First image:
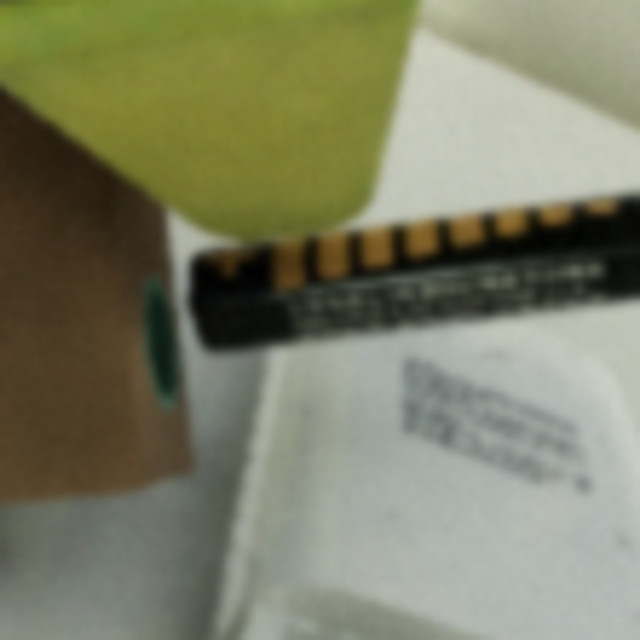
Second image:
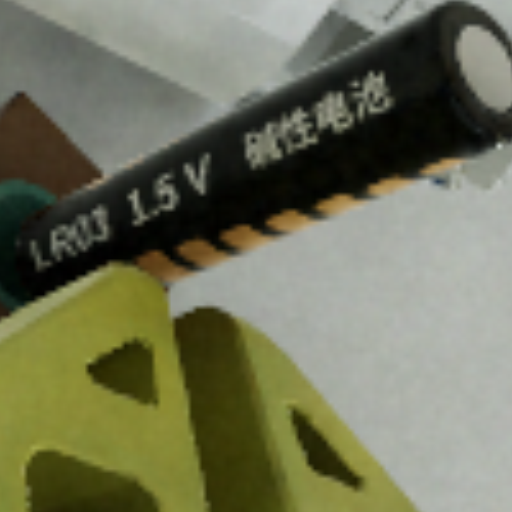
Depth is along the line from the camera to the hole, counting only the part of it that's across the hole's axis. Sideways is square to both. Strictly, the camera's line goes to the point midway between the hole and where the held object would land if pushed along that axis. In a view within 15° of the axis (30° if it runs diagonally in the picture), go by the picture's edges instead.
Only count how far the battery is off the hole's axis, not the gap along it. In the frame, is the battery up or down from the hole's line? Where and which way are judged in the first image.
It's up from the line in the frame.
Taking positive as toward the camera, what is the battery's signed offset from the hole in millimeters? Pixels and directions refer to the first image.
+1 mm
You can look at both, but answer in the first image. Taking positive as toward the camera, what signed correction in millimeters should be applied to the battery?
-1 mm
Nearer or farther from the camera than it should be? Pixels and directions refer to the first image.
nearer
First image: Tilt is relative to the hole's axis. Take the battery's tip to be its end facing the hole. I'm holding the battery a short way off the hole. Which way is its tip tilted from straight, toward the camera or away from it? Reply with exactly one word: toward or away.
away
